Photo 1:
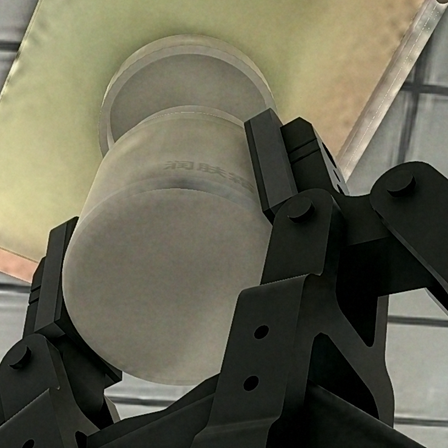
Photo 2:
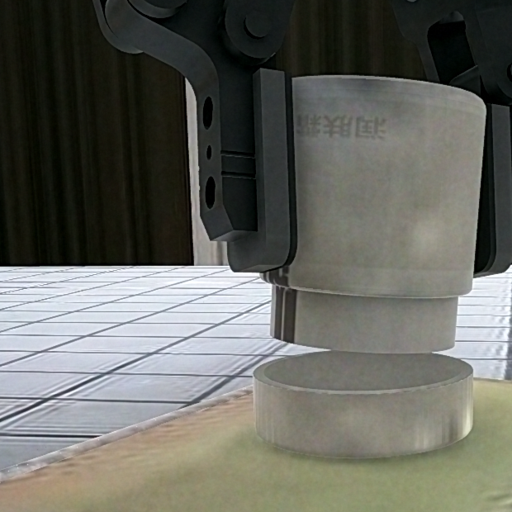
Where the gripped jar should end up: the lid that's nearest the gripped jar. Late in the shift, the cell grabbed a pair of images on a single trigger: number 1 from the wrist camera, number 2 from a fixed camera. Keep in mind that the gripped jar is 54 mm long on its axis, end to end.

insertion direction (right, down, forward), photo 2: [0.01, 0.99, 0.17]
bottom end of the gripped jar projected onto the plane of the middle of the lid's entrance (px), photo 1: [192, 175]
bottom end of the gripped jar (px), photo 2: [362, 338]

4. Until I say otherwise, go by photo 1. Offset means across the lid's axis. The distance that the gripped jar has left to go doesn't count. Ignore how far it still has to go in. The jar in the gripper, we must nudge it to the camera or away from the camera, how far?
To the camera, 12 mm.

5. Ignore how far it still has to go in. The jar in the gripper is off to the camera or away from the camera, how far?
Away from the camera, 12 mm.
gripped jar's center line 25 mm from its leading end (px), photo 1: [187, 226]
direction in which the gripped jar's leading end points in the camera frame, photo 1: [0.03, -0.39, 0.92]
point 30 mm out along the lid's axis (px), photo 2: [360, 226]
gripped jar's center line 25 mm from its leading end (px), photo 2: [369, 226]
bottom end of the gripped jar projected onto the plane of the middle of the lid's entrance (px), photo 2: [362, 358]
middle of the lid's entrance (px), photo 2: [363, 368]

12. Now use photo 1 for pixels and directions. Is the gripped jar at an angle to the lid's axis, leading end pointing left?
no
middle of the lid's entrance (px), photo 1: [189, 133]
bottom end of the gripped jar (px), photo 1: [193, 181]

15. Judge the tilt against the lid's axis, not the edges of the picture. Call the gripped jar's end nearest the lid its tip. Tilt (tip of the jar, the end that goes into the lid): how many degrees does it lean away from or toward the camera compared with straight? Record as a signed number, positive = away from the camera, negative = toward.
-2°
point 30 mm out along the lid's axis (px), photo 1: [191, 177]

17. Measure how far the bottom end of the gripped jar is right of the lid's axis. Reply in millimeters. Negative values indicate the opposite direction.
0

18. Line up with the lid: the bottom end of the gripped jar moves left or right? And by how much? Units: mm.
0 mm

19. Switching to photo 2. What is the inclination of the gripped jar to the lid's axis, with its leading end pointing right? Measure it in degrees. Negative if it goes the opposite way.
-4

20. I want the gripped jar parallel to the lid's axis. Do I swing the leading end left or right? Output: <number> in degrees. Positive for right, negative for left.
4

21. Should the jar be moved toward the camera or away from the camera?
toward the camera

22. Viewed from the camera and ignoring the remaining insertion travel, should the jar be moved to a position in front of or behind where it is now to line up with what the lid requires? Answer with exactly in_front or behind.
in_front

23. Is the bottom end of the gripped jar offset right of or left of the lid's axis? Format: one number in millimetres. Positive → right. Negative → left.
0

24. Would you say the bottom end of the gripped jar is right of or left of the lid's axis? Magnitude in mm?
0 mm
